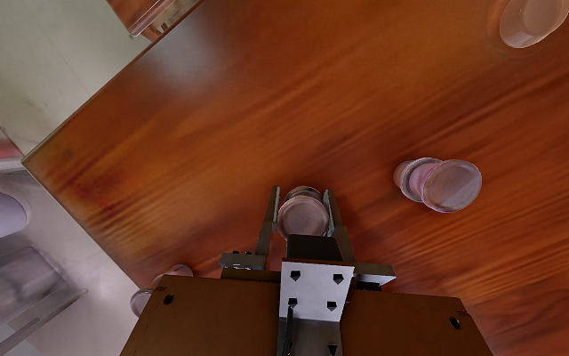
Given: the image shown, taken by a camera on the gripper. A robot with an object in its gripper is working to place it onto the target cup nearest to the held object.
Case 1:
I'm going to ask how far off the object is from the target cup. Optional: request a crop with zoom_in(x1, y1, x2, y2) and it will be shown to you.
zoom_in(250, 140, 350, 240)
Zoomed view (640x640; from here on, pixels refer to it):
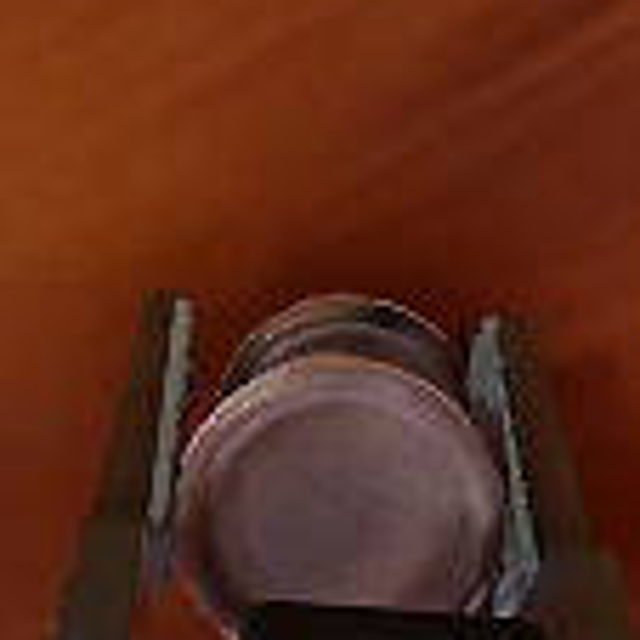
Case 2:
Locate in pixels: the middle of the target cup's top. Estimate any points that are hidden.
(347, 434)
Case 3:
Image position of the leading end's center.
(326, 450)
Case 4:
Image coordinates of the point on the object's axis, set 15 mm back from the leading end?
(333, 493)
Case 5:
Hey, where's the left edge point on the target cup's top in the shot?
(212, 450)
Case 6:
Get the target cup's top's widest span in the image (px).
272
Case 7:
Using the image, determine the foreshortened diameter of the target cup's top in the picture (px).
251
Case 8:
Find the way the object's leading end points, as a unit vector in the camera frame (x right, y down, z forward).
[0.04, -0.18, 0.98]
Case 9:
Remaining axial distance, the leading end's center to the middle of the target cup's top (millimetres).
5.2 mm
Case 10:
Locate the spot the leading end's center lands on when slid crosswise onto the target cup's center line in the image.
(350, 449)
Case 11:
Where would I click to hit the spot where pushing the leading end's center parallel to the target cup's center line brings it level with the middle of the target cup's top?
(324, 436)
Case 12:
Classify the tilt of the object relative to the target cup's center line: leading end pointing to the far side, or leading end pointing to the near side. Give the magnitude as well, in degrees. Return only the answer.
3° to the far side
